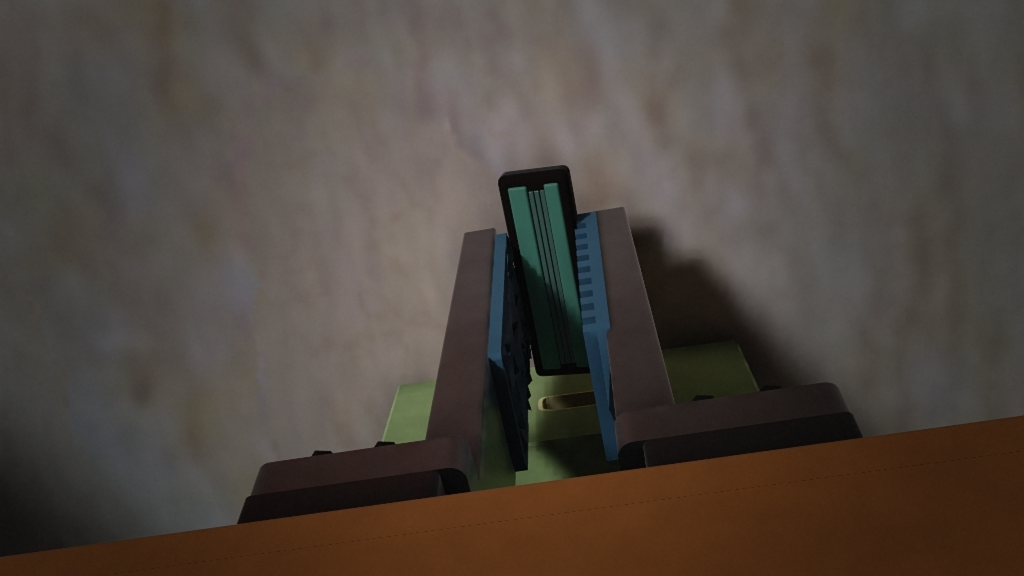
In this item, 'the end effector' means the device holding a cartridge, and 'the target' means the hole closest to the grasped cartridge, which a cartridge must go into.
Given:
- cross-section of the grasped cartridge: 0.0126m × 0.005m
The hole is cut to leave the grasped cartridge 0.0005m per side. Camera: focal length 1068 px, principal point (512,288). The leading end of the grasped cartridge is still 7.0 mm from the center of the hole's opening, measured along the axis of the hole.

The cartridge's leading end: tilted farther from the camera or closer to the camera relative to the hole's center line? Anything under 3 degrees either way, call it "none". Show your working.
If it were straight, the cartridge would be seen about 66° from end-on
It's seen about 62° from end-on
Its back end leans 66 - 62 = 4° closer to the camera, so its leading end points farther from the camera
Answer: Farther
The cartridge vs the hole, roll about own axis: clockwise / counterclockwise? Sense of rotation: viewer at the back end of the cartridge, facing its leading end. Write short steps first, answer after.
Across its leading end, its midline runs from (537,373) to (602,368)
Matched to the hole, that would run from (537,376) to (603,365)
So it's rolled about 11° clockwise
Answer: Clockwise
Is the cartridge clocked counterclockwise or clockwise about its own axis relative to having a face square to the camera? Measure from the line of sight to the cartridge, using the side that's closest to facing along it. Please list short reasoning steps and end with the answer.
Across its leading end, its midline runs from (537,373) to (602,368)
Square to the camera, that would run from (537,377) to (602,365)
So it's rolled about 14° clockwise
Answer: Clockwise
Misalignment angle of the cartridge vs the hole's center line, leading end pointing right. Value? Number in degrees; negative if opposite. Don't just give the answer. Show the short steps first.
Leading end at (570,371)
30 mm back along its center line: (542,223)
If it were straight, that would be at (546,219)
The difference has a component of 5.0 px left
At about 5.61 px/mm, that's 5.0 / 5.61 = 0.9 mm
Its back end leans asin(0.9 / 30) = 2° that way, so its leading end points right
Answer: 2
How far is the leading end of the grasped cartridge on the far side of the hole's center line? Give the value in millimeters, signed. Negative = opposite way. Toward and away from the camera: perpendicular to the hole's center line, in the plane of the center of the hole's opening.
-1.8
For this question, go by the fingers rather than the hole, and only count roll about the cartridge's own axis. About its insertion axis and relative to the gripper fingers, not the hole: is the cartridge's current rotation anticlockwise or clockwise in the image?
clockwise
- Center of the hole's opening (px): (577,399)
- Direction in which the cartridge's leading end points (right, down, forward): [0.18, 0.90, 0.39]
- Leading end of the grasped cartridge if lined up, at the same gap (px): (572,366)
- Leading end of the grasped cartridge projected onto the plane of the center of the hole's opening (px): (575,404)
